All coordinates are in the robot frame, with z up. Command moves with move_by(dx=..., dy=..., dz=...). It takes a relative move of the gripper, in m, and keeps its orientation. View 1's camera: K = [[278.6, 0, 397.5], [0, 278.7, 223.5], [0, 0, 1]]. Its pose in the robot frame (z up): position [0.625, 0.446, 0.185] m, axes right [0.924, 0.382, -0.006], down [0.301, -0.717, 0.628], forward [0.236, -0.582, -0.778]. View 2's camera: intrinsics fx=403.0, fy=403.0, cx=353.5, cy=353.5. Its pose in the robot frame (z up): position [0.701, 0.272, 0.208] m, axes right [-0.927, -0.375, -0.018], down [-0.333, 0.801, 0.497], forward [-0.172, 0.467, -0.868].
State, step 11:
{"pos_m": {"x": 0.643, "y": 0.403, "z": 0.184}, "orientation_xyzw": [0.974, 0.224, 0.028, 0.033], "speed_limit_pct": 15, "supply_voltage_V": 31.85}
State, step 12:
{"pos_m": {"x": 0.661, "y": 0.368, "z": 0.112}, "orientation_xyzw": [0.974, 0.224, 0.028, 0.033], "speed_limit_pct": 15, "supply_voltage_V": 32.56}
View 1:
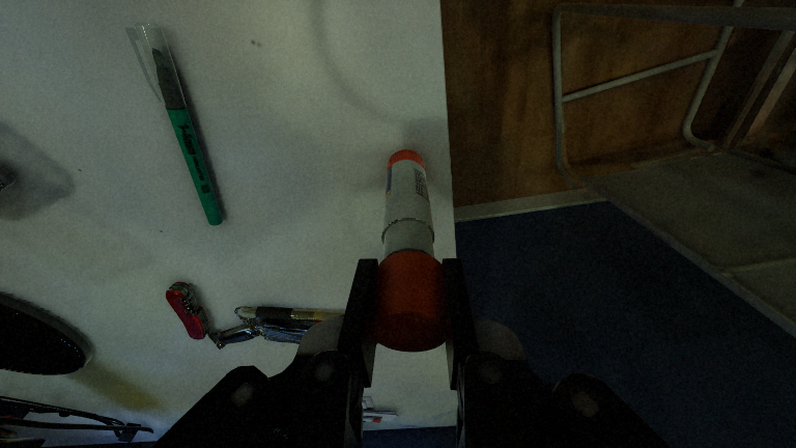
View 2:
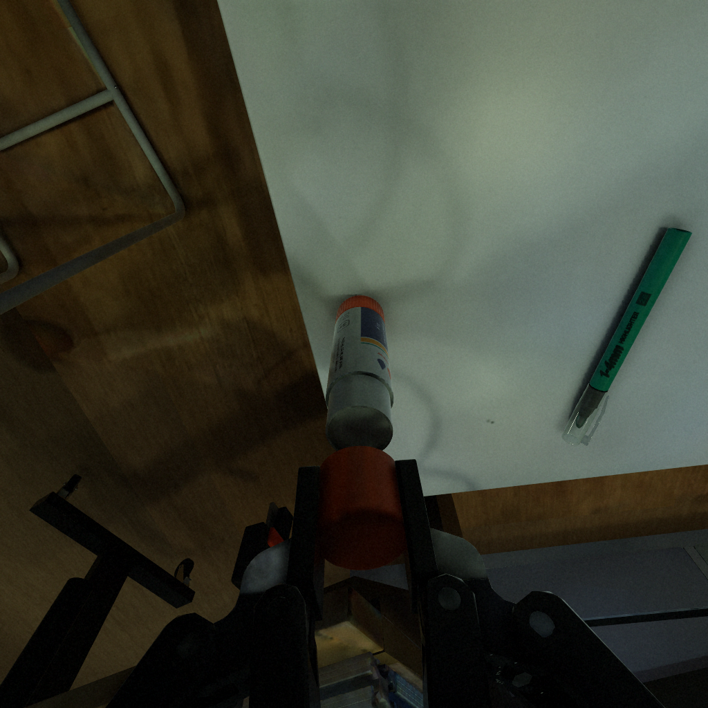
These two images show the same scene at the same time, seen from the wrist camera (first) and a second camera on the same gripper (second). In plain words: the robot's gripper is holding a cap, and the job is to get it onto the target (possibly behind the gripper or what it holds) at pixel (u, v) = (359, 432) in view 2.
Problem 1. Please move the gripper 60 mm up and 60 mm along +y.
move_by(dx=0.000, dy=0.060, dz=0.060)
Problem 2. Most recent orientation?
[0.974, 0.224, 0.028, 0.033]
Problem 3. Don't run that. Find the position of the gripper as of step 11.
{"x": 0.643, "y": 0.403, "z": 0.184}
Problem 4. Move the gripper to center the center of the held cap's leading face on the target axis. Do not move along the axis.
move_by(dx=0.003, dy=-0.008, dz=0.000)
